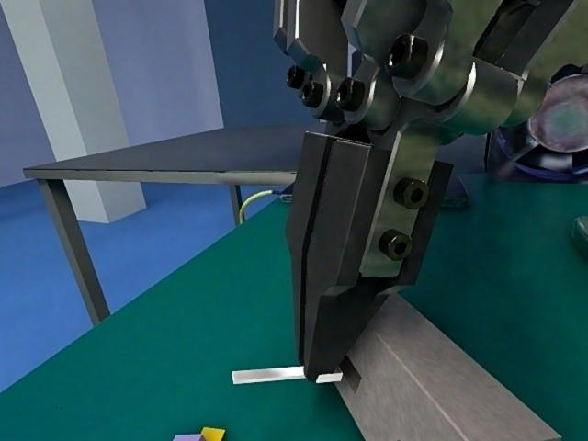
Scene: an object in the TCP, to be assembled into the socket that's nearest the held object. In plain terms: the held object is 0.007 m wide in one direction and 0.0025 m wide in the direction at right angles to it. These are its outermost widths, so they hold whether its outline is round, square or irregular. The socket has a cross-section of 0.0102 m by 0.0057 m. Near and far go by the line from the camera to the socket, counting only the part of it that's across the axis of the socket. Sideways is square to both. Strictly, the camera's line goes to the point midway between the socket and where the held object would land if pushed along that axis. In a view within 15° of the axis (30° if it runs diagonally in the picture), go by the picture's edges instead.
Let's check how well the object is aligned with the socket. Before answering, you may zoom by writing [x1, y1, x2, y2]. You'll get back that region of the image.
[210, 241, 410, 441]
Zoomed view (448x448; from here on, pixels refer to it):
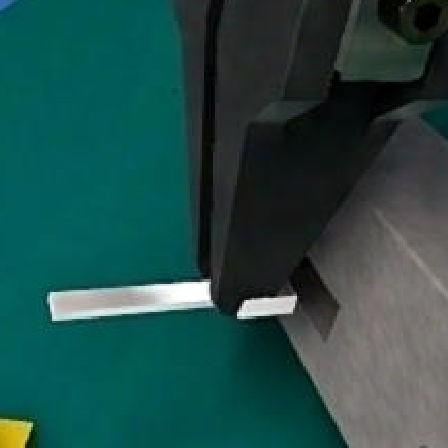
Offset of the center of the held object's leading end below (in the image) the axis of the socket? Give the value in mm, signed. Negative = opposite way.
-1.3
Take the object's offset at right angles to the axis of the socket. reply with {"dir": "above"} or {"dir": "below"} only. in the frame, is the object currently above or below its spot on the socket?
{"dir": "above"}
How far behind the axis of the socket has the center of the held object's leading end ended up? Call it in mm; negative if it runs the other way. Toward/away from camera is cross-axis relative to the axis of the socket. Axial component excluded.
-1.4
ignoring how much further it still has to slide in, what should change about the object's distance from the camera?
make it farther
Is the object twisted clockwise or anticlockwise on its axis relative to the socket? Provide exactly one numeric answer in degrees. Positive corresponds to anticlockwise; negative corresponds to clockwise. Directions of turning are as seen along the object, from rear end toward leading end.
+0.8
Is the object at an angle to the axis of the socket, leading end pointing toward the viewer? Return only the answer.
Yes
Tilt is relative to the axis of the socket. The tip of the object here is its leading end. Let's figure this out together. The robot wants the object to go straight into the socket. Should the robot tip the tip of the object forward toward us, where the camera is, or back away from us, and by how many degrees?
Back away from us, 1.7 degrees.
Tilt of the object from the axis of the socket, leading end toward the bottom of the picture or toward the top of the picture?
Up
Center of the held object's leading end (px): (282, 283)
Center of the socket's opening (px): (312, 293)
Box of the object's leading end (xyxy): [267, 254, 297, 313]
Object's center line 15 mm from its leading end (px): (166, 291)
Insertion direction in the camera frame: [0.92, 0.15, 0.37]
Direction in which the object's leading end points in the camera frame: [0.93, 0.10, 0.36]
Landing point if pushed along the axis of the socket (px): (317, 282)
